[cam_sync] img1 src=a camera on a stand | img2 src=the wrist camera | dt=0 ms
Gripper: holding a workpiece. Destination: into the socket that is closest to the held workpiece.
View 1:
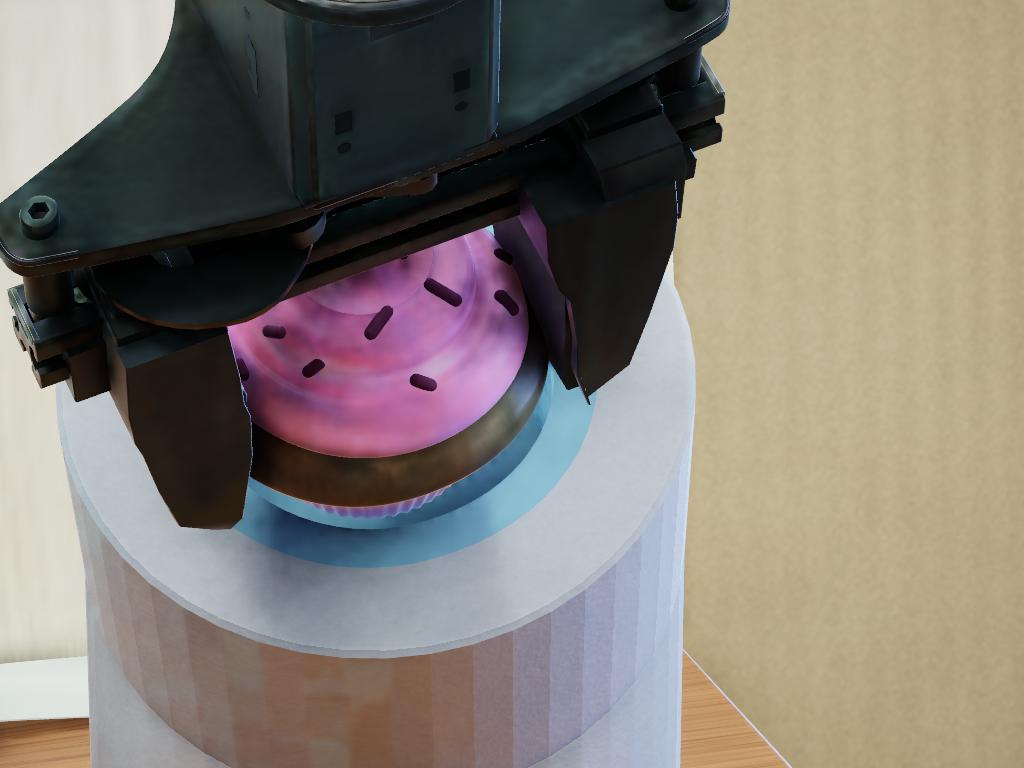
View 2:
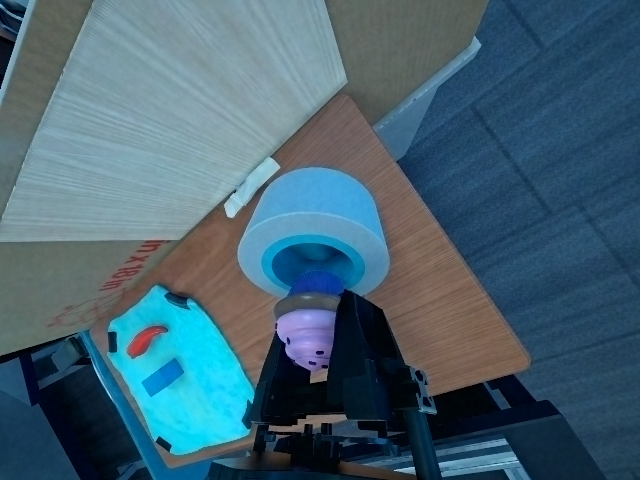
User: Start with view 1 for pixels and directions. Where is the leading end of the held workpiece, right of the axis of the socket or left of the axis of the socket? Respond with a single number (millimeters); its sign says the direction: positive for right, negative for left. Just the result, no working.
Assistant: -1.6
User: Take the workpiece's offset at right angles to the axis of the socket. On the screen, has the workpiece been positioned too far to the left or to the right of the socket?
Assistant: It has been positioned too far to the left.
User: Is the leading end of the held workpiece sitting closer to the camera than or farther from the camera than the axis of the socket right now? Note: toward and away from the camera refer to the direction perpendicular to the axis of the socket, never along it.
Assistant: Closer
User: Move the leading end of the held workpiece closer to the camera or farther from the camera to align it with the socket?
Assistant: Farther
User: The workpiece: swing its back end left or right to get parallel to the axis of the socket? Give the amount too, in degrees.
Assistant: Left, 1°
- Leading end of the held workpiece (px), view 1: [368, 433]
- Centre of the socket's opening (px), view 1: [375, 373]
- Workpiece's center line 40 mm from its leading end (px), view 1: [362, 278]
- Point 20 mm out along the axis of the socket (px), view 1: [371, 299]
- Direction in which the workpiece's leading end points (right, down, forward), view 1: [-0.01, 0.54, 0.84]
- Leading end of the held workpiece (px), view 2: [318, 282]
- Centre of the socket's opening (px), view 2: [313, 271]
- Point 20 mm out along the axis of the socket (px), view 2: [310, 300]
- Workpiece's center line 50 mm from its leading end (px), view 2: [314, 370]
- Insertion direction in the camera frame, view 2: [0.05, -0.71, 0.70]
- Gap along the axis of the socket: 1.6 mm
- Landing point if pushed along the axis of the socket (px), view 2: [319, 280]
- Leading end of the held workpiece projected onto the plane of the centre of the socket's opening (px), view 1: [368, 438]
